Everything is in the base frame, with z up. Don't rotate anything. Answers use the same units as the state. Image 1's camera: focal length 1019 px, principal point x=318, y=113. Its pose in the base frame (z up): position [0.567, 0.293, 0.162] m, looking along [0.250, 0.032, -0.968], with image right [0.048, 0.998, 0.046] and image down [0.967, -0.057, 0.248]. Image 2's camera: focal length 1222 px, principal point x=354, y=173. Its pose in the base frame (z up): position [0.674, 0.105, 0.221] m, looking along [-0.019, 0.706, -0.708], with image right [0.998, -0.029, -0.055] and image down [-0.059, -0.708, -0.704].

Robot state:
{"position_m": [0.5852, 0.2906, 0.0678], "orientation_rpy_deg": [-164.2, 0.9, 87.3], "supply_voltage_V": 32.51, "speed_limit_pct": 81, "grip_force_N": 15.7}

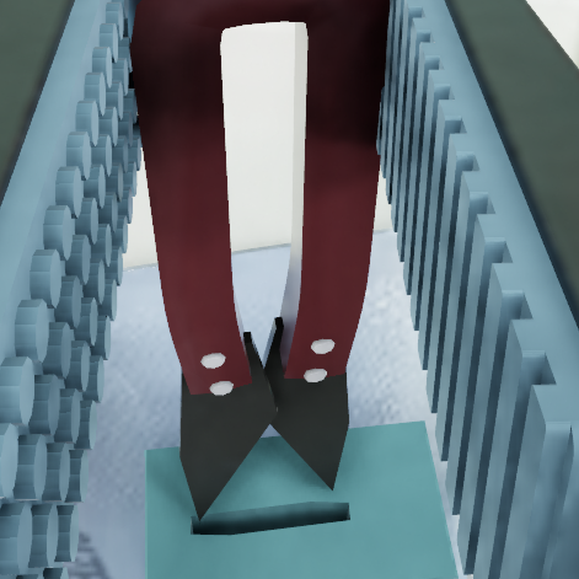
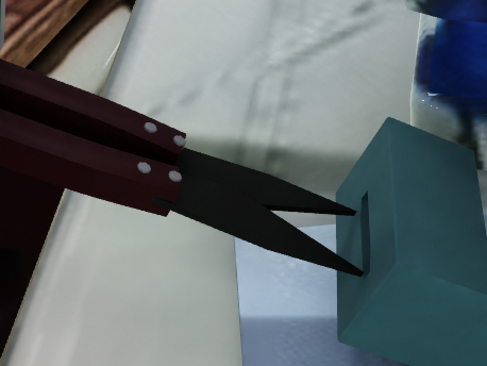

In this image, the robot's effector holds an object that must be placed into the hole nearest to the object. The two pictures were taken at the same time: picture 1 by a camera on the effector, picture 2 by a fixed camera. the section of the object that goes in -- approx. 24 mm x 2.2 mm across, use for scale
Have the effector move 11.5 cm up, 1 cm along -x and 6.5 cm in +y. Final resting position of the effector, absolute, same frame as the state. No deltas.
[0.5752, 0.3556, 0.1828]
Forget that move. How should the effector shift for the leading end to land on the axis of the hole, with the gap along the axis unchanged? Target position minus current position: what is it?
[0.0014, 0.0006, 0.0023]
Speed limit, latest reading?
81%
